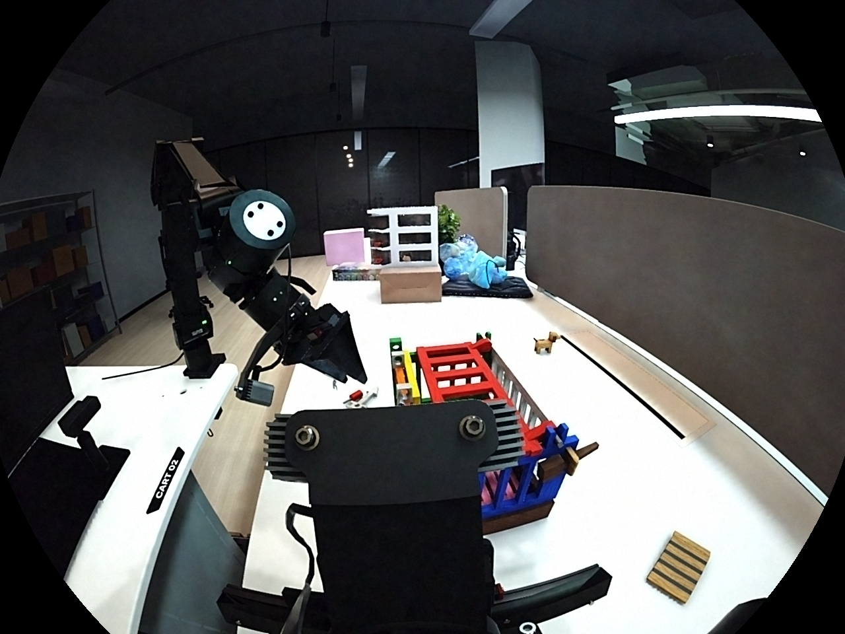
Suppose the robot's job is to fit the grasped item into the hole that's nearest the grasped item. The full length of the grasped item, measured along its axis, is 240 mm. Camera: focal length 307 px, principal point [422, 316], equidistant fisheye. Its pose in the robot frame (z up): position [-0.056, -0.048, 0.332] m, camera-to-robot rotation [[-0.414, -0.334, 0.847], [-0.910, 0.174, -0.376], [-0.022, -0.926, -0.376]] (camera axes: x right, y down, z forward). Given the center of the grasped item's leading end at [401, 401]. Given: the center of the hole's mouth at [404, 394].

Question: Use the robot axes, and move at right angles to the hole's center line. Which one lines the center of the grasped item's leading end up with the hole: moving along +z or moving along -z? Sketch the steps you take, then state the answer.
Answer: Move right ≈ 4.5 mm, along [-0.26, -0.96, 0.09]
Move farther from the camera ≈ -4.1 mm, along [-0.03, -0.08, -1.00]
z: 4.5 × 0.09 + -4.1 × -1.0 = 4.5 mm
Final answer: +z

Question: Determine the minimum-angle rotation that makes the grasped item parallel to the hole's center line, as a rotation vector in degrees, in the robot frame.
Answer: [1, 5, 5]

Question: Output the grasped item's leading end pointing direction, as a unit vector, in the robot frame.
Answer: [0.94, -0.34, 0.09]

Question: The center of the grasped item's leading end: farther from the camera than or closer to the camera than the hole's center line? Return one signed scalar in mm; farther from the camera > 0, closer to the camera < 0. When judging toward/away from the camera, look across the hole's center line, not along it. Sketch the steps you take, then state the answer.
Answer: Leading end at [401, 401], hole at [404, 394]
Gap along the axis ≈ 3.7 mm
Pushed straight in, it lands at [400, 398]
Its miss has a component of 3.6 px farther from the camera
Scale that way ≈ 0.87 px/mm
Offset = 3.6 / 0.87 = 4.1 mm
Final answer: +4.1

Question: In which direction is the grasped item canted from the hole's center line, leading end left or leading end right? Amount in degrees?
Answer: Unclear from this view: probably between 11 degrees left and 35 degrees right. I'd look again from closer, or from another side.

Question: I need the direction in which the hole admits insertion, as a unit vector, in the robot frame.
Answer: [0.96, -0.26, -0.01]

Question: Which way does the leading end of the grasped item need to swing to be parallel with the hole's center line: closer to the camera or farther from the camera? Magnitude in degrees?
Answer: Unclear from this view: somewhere between 20 degrees closer and 26 degrees farther. I'd look again from closer, or from another side.

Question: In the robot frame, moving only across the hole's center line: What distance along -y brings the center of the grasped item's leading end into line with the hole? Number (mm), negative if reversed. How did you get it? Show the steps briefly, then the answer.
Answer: Move right ≈ 4.5 mm, along [-0.26, -0.96, 0.09]
Move farther from the camera ≈ -4.1 mm, along [-0.03, -0.08, -1.00]
y: 4.5 × -0.96 + -4.1 × -0.08 = -4.0 mm
Final answer: +4.0

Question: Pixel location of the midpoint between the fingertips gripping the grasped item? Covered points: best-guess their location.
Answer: [406, 525]

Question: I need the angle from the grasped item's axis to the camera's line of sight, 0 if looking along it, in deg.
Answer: 43 degrees

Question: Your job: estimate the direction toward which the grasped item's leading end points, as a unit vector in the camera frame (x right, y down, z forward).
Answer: [-0.08, -0.45, 0.89]
